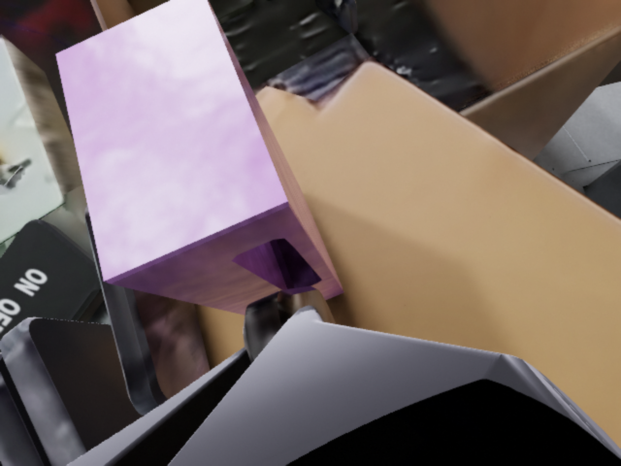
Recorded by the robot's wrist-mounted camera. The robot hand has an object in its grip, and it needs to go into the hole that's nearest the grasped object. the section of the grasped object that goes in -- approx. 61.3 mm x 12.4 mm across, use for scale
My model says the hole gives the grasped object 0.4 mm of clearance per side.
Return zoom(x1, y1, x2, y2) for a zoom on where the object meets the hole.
zoom(150, 220, 350, 420)
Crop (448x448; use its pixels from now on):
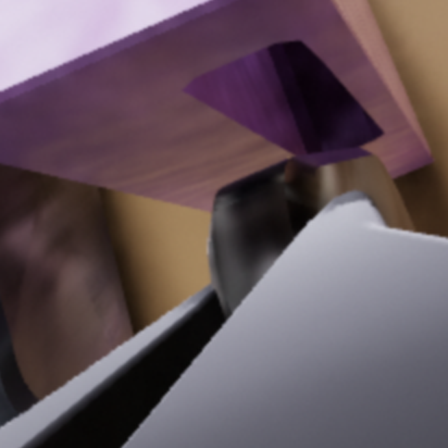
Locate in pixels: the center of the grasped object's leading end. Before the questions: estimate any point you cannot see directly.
[301, 162]
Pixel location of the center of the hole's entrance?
[307, 117]
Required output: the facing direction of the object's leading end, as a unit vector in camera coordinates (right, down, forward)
[-0.39, -0.91, 0.16]
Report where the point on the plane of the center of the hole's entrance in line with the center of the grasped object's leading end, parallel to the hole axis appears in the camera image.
[287, 121]
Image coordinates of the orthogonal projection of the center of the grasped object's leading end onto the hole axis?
[322, 156]
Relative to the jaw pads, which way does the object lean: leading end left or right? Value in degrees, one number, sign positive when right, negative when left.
0
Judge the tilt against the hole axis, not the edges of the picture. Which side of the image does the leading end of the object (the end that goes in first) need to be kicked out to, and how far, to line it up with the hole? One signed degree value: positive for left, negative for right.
-2°
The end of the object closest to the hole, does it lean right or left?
It leans left.
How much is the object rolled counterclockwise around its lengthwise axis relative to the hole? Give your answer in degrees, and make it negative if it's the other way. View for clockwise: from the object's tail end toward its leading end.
4
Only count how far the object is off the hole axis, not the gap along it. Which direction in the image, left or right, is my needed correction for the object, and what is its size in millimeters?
Right, 3 mm
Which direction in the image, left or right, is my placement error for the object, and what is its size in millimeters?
Left, 3 mm
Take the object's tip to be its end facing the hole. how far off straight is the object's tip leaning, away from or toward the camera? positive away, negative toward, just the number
-9°
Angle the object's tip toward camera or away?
away
